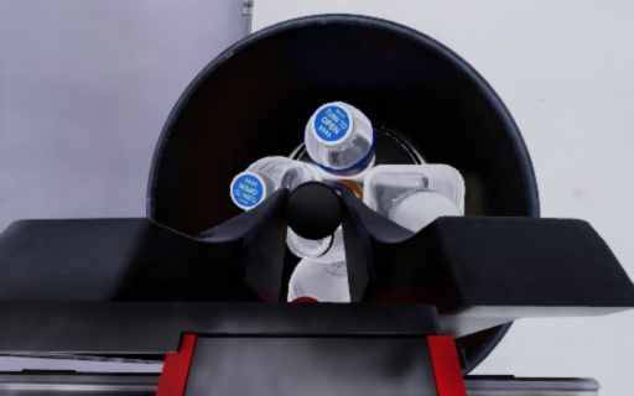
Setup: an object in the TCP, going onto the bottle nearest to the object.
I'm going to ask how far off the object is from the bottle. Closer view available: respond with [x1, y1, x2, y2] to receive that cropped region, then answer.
[250, 110, 450, 310]
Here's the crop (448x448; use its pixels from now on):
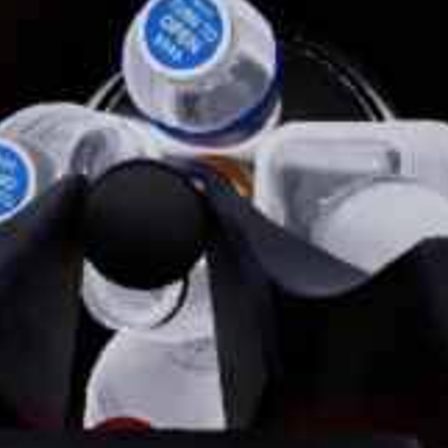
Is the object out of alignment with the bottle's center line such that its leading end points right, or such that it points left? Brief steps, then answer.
Leading end at (144, 219)
10 mm back along its center line: (143, 225)
If it were straight, that would be at (134, 224)
The difference has a component of 8.8 px right
At about 4.36 px/mm, that's 8.8 / 4.36 = 2.0 mm
Its back end leans asin(2.0 / 10) = 12° that way, so its leading end points left
Final answer: Left
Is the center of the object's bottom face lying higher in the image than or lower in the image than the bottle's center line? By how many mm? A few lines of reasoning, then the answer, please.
Leading end at (144, 219), bottle at (124, 287)
Gap along the axis ≈ 13.9 mm
Pushed straight on, it lands at (156, 214)
Its miss has a component of 73.6 px toward the top of the picture
Scale that way ≈ 3.72 px/mm
Offset = 73.6 / 3.72 = 19.8 mm
Final answer: Higher, 19.8 mm
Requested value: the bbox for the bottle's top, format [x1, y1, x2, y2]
[80, 241, 170, 332]
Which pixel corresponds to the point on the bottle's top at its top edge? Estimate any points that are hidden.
(124, 241)
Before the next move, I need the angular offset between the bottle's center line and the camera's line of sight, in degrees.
19°
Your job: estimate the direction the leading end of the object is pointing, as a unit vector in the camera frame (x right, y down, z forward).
[0.02, -0.10, 0.99]
